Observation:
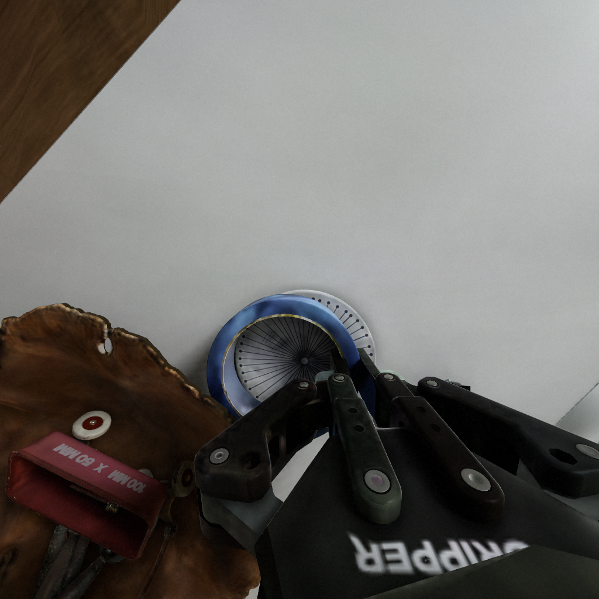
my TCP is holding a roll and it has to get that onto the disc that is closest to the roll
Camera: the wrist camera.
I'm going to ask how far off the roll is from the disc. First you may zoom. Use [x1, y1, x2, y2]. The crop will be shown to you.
[140, 190, 430, 480]
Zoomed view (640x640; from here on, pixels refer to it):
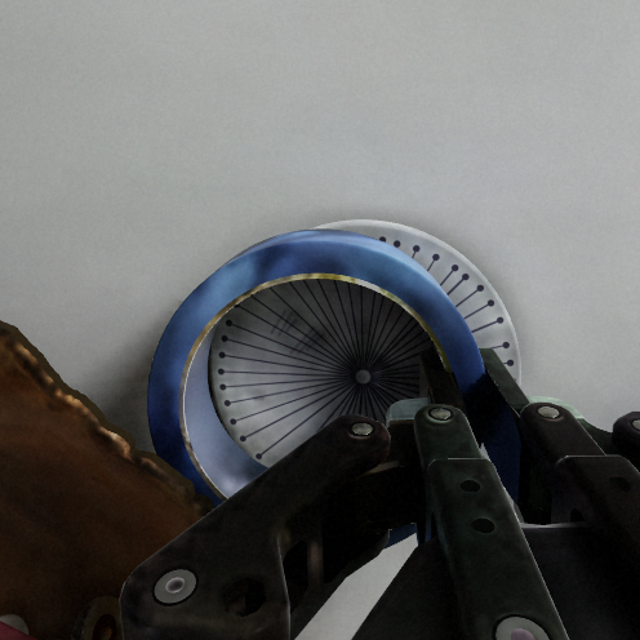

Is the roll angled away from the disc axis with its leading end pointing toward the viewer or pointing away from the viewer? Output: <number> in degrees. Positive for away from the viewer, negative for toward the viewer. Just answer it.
+1

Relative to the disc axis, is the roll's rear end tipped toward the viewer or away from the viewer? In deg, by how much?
toward, 1°

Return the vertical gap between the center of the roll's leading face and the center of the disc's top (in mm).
5 mm

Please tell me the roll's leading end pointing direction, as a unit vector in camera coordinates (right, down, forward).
[-0.01, -0.15, 0.99]

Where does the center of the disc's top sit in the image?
(362, 377)

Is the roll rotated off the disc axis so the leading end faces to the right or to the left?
left

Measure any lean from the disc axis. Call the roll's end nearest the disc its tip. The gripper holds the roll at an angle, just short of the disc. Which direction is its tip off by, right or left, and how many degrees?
Left, 4 degrees

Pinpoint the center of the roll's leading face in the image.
(321, 374)

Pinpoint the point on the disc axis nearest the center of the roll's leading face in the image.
(361, 383)

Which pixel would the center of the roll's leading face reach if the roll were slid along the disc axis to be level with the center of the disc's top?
(323, 368)
